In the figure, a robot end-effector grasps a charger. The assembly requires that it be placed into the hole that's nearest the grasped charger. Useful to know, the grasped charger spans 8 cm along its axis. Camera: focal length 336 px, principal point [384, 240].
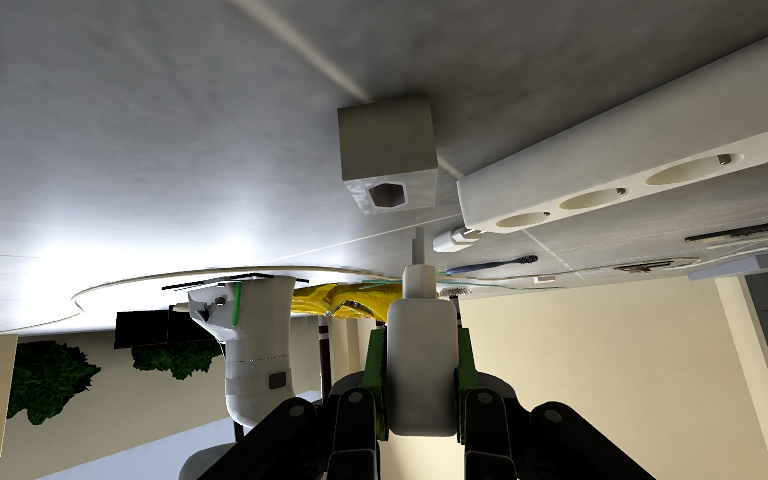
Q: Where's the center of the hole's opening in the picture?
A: [388, 196]
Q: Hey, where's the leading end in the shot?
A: [417, 234]
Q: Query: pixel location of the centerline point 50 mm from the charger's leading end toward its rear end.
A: [418, 346]
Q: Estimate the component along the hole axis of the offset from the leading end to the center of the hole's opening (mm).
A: 20.1 mm
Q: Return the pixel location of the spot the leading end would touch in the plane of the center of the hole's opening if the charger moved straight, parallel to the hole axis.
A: [412, 193]
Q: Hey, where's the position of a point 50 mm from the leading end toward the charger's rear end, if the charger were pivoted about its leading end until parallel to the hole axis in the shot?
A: [430, 345]
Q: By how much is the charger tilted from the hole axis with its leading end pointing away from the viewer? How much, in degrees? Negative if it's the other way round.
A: 4
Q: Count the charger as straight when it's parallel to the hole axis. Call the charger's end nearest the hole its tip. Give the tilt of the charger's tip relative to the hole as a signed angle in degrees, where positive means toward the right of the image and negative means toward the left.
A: +6°
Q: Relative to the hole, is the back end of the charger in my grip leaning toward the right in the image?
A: No
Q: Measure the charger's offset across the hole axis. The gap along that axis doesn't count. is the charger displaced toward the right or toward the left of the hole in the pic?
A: toward the right
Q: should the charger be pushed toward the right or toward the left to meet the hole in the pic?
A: toward the left
